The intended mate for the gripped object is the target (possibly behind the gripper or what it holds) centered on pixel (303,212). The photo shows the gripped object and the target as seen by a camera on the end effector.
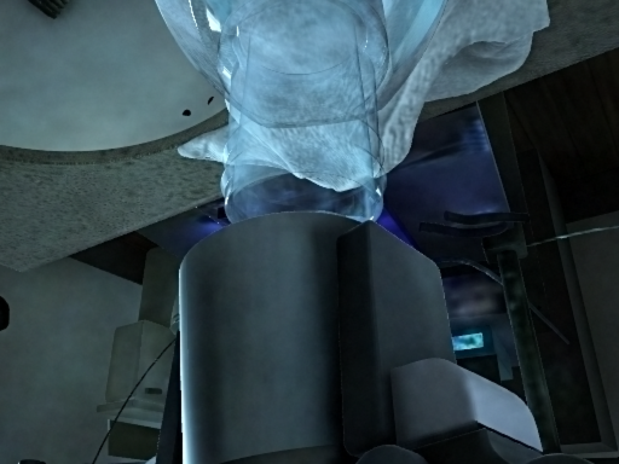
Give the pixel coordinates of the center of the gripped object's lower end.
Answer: (286, 269)
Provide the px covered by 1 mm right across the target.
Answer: 4.6
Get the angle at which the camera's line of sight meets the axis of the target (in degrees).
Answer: 61
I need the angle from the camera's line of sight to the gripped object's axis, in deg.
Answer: 61
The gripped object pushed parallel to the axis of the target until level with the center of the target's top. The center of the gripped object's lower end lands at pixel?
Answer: (287, 208)
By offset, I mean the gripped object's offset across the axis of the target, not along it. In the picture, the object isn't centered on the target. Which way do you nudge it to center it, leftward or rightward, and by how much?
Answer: Rightward, 3.5 mm
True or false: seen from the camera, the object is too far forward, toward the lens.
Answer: True
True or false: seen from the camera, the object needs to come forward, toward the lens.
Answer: False
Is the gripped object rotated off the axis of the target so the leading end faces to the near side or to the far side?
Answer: far side
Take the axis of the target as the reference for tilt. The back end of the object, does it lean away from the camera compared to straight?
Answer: No
